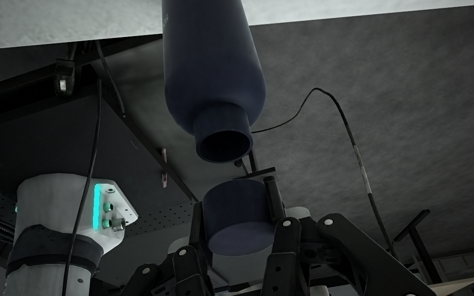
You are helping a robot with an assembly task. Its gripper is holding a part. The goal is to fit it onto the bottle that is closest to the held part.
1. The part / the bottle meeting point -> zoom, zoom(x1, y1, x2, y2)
zoom(170, 110, 330, 270)
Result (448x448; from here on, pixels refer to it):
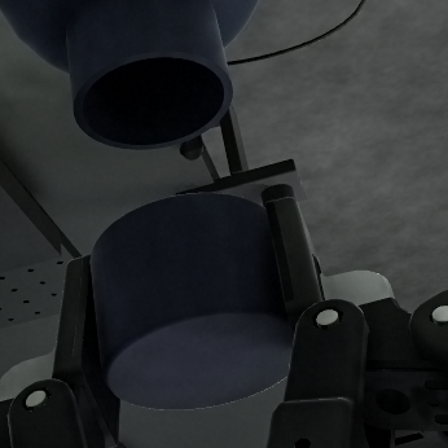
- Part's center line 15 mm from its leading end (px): (196, 308)

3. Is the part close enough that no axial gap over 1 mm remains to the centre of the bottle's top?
No
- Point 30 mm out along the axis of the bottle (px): (172, 218)
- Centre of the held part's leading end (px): (185, 248)
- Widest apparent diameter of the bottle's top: 160 px
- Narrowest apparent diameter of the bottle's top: 96 px
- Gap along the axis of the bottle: 29.7 mm

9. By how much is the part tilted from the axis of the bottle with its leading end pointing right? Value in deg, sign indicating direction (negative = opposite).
-1

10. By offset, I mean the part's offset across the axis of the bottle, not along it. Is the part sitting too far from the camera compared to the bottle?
Yes
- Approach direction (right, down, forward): [-0.15, -0.79, 0.59]
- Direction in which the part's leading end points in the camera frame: [-0.16, -0.74, 0.65]

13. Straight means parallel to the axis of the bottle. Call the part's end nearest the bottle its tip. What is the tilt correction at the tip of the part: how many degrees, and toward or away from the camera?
5° toward the camera

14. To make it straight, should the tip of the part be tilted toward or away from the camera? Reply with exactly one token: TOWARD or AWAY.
TOWARD
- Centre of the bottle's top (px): (153, 103)
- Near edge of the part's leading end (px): (176, 192)

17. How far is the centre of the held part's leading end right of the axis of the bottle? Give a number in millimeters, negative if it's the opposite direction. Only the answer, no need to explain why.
1.7

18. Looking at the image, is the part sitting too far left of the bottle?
No
